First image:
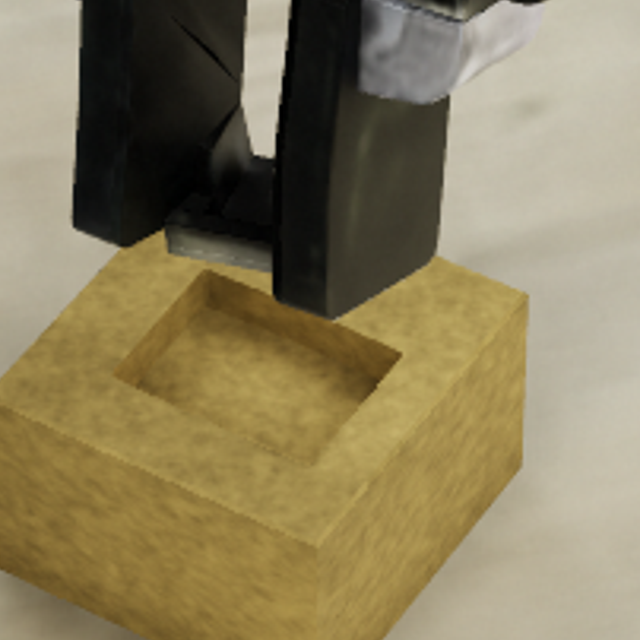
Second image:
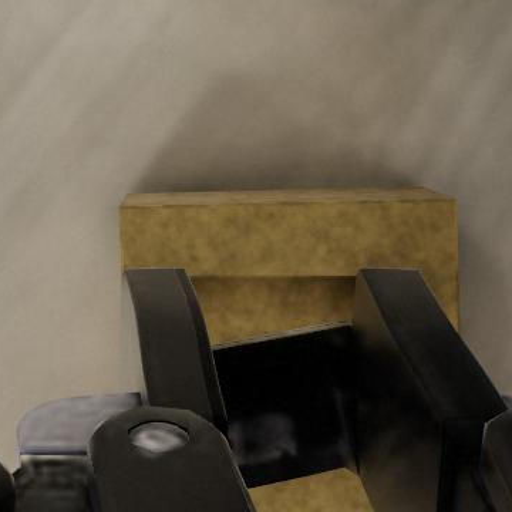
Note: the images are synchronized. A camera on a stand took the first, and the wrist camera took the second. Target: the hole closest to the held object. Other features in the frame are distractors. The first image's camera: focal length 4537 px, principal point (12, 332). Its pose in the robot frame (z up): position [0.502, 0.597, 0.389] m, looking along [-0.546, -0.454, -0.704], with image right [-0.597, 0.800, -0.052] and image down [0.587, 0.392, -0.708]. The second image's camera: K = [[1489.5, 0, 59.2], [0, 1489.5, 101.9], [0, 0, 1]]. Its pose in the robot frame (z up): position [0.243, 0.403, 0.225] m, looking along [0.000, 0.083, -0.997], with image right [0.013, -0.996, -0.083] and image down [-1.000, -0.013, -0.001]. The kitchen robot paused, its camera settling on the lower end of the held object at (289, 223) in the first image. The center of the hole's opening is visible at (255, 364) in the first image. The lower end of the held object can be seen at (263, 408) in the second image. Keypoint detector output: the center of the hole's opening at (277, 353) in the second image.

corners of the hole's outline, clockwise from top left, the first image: (205, 266), (405, 352), (308, 466), (106, 376)
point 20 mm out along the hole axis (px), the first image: (253, 234)
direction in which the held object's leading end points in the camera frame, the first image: [0.17, 0.74, 0.65]
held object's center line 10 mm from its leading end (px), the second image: (280, 424)
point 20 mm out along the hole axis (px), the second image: (288, 382)
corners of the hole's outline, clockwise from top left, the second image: (173, 276), (377, 272), (382, 431), (177, 434)
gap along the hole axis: 21 mm
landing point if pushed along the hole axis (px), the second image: (255, 375)
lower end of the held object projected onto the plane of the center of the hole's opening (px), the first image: (291, 359)
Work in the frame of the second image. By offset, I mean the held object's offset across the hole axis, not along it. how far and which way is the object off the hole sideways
3 mm left
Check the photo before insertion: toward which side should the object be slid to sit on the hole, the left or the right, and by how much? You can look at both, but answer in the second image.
The right, 3 mm
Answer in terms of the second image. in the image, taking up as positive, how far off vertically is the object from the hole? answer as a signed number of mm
-3 mm
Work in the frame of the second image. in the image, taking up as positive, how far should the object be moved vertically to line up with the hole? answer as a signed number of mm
+3 mm
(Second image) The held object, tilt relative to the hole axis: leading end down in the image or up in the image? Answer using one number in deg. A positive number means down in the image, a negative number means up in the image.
1.1
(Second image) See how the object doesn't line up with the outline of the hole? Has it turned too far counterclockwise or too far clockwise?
counterclockwise
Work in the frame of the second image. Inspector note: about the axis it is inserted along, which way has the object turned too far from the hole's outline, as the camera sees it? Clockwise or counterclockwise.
counterclockwise
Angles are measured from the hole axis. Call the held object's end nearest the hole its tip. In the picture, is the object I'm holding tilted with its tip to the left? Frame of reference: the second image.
Yes
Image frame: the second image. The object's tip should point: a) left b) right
b
